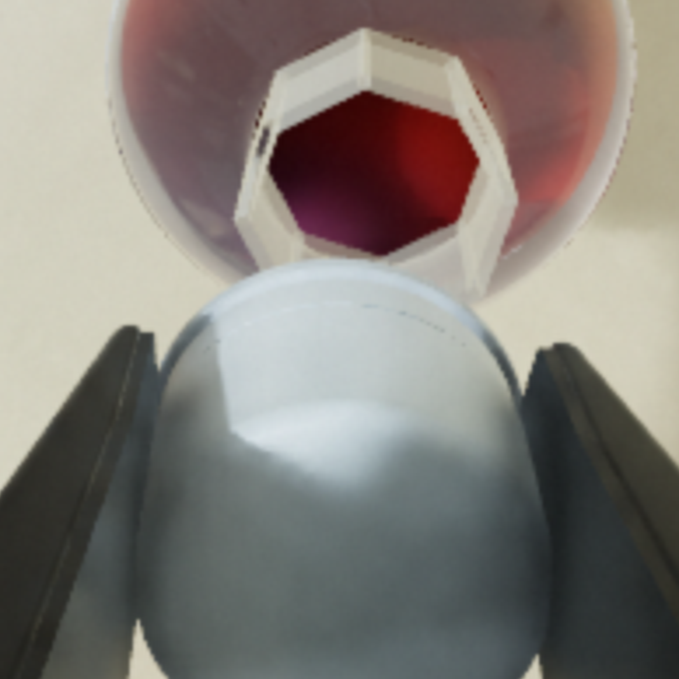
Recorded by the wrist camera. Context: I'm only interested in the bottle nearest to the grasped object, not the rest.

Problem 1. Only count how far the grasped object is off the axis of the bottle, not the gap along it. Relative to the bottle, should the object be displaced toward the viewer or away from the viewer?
Toward the viewer
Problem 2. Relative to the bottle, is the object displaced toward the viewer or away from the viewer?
Away from the viewer
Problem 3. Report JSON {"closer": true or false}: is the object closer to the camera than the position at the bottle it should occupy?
{"closer": false}
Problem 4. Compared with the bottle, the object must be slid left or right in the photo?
Right
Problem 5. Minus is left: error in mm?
-3.4 mm
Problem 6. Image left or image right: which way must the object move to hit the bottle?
Image right
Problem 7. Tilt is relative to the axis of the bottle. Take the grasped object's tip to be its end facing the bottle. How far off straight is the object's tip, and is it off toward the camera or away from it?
6°, toward the camera
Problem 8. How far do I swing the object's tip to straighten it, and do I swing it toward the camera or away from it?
6°, away from the camera
